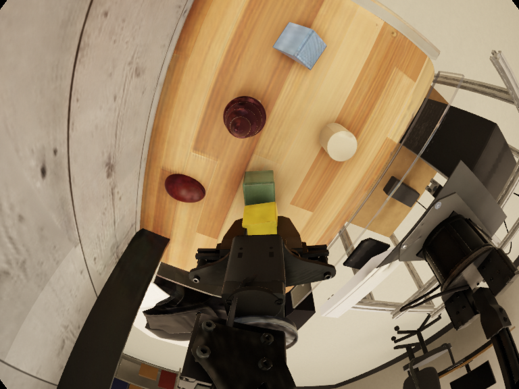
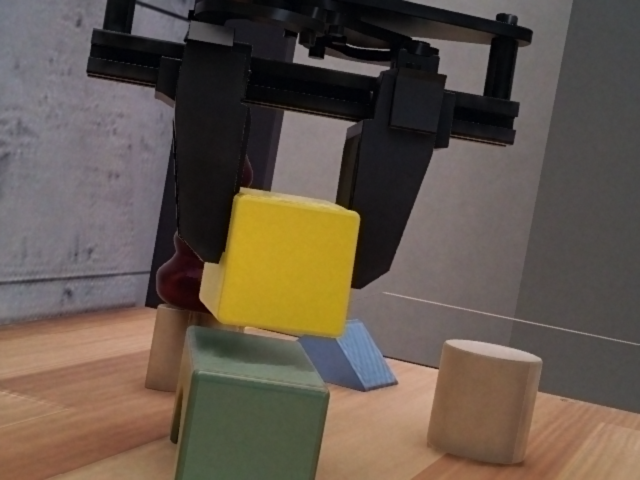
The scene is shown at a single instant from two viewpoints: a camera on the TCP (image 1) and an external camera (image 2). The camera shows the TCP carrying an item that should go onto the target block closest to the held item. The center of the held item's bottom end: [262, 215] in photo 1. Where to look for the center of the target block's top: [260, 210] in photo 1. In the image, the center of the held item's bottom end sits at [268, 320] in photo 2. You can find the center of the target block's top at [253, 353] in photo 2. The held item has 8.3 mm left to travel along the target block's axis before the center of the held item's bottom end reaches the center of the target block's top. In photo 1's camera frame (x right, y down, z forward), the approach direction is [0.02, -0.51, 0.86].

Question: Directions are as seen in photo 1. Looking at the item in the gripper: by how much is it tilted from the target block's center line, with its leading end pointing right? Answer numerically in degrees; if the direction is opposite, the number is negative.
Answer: 0
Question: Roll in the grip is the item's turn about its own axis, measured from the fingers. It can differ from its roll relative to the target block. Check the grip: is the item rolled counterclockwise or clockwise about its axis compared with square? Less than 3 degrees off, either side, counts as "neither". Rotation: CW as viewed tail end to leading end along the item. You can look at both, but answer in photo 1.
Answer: counterclockwise
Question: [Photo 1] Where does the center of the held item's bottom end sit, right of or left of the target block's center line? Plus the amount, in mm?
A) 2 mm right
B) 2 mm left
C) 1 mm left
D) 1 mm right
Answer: A
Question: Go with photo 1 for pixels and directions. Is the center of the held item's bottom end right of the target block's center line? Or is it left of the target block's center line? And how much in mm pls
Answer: right, 2 mm
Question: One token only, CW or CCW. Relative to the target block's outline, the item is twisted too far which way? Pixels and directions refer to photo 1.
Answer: CCW
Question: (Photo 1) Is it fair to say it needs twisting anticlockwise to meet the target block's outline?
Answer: No
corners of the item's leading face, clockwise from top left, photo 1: [244, 205], [275, 201], [280, 225], [250, 229]
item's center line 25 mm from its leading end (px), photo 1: [262, 233]
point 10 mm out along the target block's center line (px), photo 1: [260, 217]
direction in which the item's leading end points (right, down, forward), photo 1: [0.02, -0.52, 0.85]
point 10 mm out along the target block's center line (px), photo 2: [260, 311]
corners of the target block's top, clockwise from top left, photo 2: [187, 323], [301, 340], [332, 389], [193, 368]
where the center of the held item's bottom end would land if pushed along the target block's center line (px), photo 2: [262, 354]
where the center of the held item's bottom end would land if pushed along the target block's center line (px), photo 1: [262, 210]
